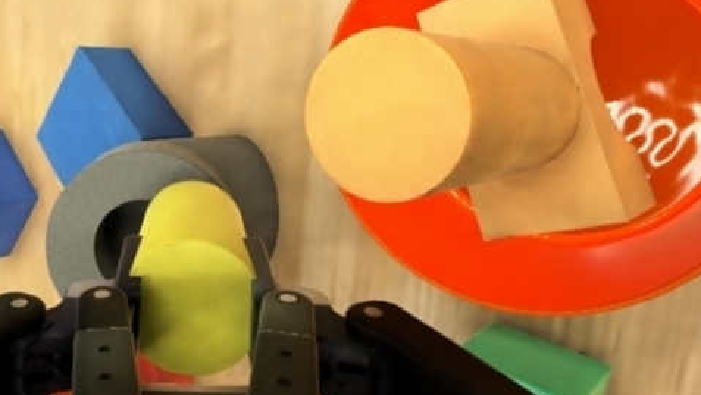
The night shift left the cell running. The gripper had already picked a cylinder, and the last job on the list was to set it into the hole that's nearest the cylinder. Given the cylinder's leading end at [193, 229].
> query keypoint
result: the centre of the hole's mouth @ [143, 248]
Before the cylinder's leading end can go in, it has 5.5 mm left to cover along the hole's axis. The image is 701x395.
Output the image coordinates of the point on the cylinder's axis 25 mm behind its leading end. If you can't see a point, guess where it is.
[193, 249]
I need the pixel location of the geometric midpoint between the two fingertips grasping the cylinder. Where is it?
[193, 267]
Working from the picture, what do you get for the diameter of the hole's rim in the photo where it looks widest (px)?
100
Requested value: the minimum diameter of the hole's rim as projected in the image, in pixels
97
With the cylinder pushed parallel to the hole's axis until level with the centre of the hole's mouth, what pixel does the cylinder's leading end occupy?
[193, 225]
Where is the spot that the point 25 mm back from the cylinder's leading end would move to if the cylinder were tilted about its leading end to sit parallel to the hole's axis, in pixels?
[193, 245]
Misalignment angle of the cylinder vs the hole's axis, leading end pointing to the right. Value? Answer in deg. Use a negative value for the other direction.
-0.1
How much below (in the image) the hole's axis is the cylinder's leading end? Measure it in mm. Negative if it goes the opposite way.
-9.6
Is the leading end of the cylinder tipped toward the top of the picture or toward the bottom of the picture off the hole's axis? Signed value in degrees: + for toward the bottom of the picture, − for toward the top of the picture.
-2.9
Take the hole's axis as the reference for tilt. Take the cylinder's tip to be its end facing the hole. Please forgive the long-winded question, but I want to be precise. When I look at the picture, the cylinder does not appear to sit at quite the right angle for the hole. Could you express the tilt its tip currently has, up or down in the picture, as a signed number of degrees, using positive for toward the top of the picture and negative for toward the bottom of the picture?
+2.9°
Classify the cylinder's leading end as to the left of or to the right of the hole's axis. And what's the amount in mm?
19.7 mm right
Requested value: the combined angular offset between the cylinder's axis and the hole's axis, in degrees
2.9
